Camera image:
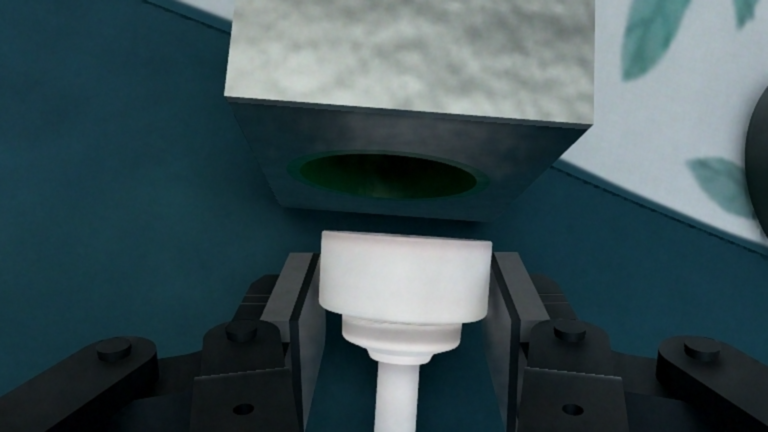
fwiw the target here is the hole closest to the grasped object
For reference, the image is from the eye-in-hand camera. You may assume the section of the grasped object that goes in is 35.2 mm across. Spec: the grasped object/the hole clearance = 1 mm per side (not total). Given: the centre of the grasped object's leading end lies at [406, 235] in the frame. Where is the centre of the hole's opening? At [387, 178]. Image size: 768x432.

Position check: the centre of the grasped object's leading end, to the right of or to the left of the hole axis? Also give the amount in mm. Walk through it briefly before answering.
Leading end at [406, 235], hole at [387, 178]
Gap along the axis ≈ 11.9 mm
Pushed straight in, it lands at [410, 179]
Its miss has a component of 22.4 px to the right
Scale that way ≈ 4.75 px/mm
Offset = 22.4 / 4.75 = 4.7 mm
Answer: right, 4.7 mm
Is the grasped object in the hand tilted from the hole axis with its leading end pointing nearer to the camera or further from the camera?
nearer
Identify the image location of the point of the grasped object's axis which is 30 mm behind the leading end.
[398, 380]
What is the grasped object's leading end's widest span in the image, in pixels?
170 px
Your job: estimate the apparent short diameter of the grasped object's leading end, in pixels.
3 px
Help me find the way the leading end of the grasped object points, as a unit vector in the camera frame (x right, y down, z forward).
[0.06, -1.00, 0.01]
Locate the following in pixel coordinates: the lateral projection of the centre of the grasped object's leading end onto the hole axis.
[384, 234]
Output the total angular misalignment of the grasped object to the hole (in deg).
11°
